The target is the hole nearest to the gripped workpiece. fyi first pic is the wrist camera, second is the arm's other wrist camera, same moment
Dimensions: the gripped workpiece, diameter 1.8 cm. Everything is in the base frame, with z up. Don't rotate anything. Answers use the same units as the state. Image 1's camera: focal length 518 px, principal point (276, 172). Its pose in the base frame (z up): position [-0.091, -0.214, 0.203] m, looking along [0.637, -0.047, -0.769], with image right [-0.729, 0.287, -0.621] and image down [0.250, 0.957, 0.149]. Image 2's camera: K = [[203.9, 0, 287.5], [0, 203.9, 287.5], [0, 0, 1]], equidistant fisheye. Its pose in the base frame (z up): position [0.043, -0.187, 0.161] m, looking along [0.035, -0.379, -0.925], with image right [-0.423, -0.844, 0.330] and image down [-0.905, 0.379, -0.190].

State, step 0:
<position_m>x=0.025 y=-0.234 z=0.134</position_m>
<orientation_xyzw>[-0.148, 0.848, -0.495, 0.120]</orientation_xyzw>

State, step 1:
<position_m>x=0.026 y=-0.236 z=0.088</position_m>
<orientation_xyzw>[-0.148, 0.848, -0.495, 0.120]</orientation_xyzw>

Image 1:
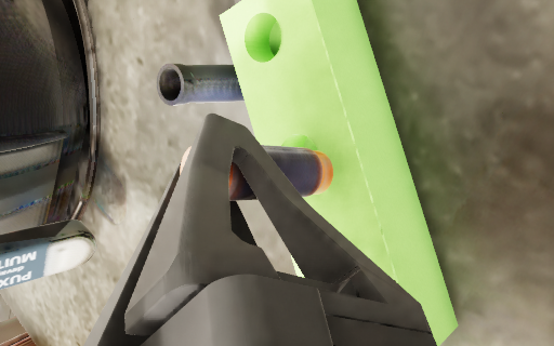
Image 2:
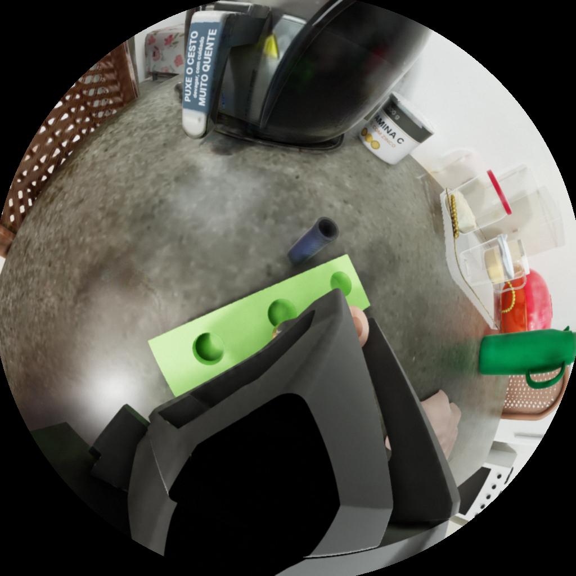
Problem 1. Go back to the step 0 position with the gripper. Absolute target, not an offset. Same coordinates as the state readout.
x=0.025 y=-0.234 z=0.134
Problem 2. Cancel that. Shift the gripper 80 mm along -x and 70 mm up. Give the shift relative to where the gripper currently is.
x=-0.080 y=0.000 z=0.070
